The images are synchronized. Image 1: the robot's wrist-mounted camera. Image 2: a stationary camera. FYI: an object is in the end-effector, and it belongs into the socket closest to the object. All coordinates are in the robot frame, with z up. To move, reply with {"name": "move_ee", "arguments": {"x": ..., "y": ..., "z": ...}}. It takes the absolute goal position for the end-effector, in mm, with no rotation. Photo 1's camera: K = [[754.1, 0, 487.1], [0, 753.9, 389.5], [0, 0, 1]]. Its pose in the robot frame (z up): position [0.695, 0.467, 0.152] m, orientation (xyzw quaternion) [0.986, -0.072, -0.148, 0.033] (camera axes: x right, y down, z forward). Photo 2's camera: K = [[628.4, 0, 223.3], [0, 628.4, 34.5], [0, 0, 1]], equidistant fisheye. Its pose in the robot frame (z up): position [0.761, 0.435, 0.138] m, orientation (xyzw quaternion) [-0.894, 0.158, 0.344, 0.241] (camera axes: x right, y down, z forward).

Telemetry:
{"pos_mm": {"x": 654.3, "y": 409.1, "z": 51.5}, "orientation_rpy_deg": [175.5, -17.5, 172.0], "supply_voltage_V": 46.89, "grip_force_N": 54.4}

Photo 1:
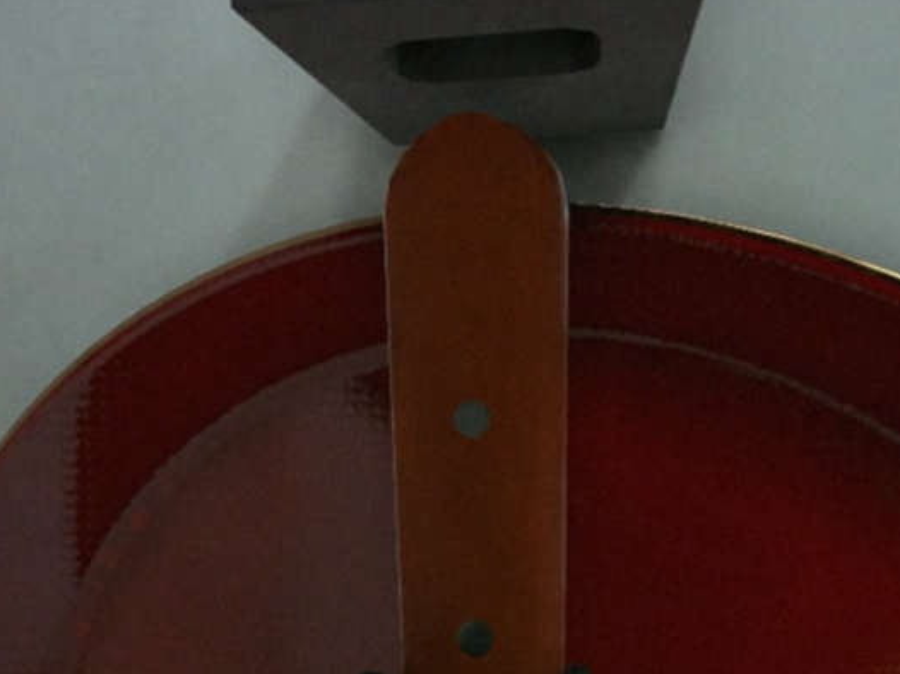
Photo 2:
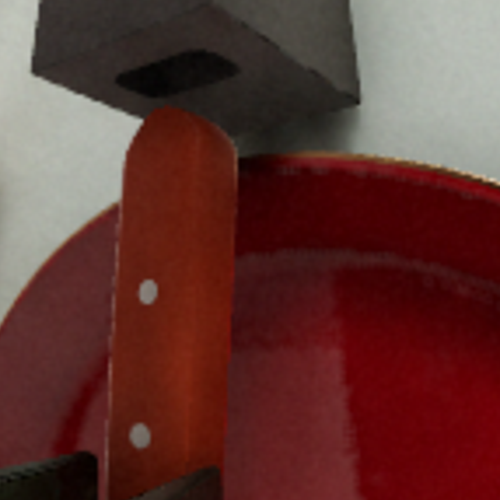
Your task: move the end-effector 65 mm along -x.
{"name": "move_ee", "arguments": {"x": 589.3, "y": 409.1, "z": 51.5}}
